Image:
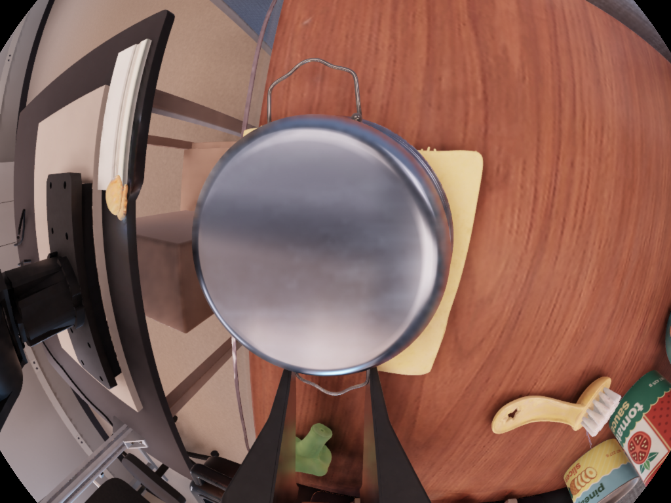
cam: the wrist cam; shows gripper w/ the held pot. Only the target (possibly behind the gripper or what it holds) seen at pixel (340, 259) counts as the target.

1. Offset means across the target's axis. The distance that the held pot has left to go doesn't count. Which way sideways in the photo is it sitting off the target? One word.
left

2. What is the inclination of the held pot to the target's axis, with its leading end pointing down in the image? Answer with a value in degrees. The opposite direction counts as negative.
-1

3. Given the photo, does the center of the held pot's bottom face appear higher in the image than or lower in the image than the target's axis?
higher

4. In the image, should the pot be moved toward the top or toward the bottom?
Bottom
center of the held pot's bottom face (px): (325, 241)
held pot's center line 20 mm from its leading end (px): (310, 254)
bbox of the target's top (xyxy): [233, 128, 484, 377]
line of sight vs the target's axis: 18°
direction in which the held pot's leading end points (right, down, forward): [0.21, -0.23, 0.95]
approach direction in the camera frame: [0.20, -0.21, 0.96]
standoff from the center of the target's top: 4 mm
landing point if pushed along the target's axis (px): (327, 240)
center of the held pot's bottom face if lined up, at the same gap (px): (338, 261)
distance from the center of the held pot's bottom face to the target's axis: 9 mm
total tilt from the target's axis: 2°
